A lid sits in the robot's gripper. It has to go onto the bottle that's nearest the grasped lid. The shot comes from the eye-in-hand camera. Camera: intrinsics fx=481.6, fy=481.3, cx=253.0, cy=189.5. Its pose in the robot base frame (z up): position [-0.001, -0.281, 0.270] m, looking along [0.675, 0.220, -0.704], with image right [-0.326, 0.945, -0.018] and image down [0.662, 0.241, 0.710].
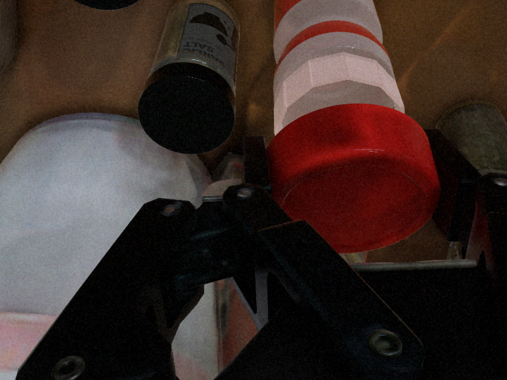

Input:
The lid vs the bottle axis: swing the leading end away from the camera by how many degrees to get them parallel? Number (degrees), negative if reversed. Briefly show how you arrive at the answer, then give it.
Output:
Leading end at [344, 164]
10 mm back along its center line: [347, 187]
If it were straight, that would be at [347, 185]
The difference has a component of 2.5 px further from the camera
At about 2.19 px/mm, that's 2.5 / 2.19 = 1.1 mm
Its back end leans asin(1.1 / 10) = 6° that way, so its leading end points nearer to the camera
Final answer: 6
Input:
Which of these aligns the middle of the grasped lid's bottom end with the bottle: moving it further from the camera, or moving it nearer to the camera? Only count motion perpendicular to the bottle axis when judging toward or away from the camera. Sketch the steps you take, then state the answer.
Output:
Leading end at [344, 164], bottle at [340, 133]
Gap along the axis ≈ 21.2 mm
Pushed straight on, it lands at [337, 125]
Its miss has a component of 8.3 px nearer to the camera
Scale that way ≈ 2.13 px/mm
Offset = 8.3 / 2.13 = 3.9 mm
Final answer: further
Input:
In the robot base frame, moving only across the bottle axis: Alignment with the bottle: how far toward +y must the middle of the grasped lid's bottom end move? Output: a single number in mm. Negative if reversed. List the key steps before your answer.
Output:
Move to the right ≈ 0.4 mm, along [-0.56, 0.83, 0.00]
Move further from the camera ≈ 3.9 mm, along [0.83, 0.56, 0.00]
y: 0.4 × 0.83 + 3.9 × 0.56 = 2.5 mm
Final answer: 2.5
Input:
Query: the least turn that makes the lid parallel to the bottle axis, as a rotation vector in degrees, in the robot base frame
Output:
[3, -6, 0]
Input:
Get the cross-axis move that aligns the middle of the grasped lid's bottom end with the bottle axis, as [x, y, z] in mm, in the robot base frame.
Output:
[3.0, 2.5, 0.0]
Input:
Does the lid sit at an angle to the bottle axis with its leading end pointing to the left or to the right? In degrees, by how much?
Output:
1 degree right
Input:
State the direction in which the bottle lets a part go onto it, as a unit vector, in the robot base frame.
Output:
[0.00, 0.00, -1.00]
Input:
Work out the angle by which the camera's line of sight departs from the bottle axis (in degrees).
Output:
39
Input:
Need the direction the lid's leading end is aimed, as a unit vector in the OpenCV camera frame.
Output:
[0.01, -0.79, 0.62]
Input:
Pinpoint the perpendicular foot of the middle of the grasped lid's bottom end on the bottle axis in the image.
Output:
[346, 172]
